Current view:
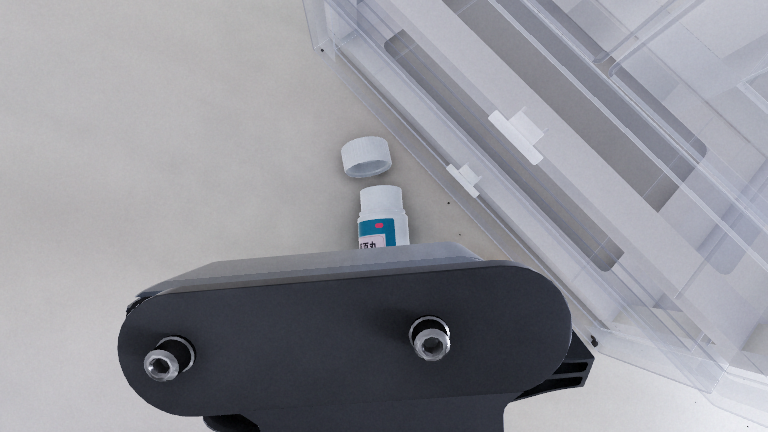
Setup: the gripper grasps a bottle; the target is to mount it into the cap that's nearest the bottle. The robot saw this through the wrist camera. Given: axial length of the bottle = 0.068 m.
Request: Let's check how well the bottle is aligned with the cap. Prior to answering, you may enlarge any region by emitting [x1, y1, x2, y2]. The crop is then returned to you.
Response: [310, 130, 450, 270]
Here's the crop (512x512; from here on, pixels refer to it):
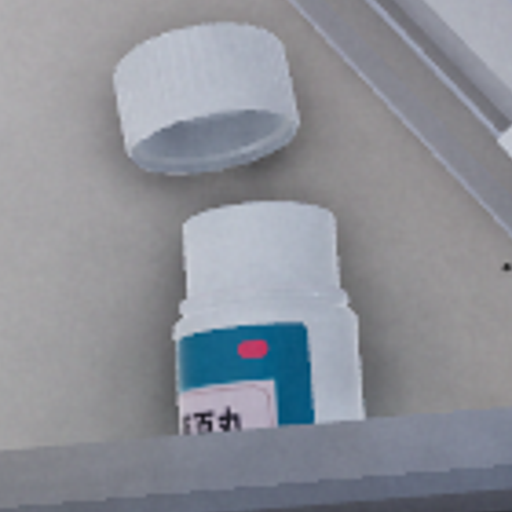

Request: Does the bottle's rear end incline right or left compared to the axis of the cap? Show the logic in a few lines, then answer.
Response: Leading end at (258, 224)
30 mm back along its center line: (268, 369)
If it were straight, that would be at (288, 367)
The difference has a component of 19.7 px left
At about 5.03 px/mm, that's 19.7 / 5.03 = 3.9 mm
Its rear end leans asin(3.9 / 30) = 7° that way, so its leading end points right
Final answer: Left

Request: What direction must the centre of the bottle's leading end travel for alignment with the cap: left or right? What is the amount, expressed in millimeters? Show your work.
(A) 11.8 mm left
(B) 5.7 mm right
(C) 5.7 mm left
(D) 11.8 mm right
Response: Leading end at (258, 224), cap at (214, 143)
Gap along the axis ≈ 18.0 mm
Pushed straight in, it lands at (242, 141)
Its miss has a component of 27.5 px right
Scale that way ≈ 4.86 px/mm
Offset = 27.5 / 4.86 = 5.7 mm
Final answer: C

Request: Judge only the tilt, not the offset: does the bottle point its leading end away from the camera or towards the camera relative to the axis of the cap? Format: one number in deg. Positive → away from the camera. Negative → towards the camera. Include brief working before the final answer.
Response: If it were straight, the bottle would be seen about 76° from end-on
It's seen about 75° from end-on
Its rear end leans 76 - 75 = 1° towards the camera, so its leading end points away from the camera
Final answer: 1
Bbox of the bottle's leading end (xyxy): [183, 202, 333, 242]
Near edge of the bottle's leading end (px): (255, 202)
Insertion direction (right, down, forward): [-0.20, -0.97, 0.16]
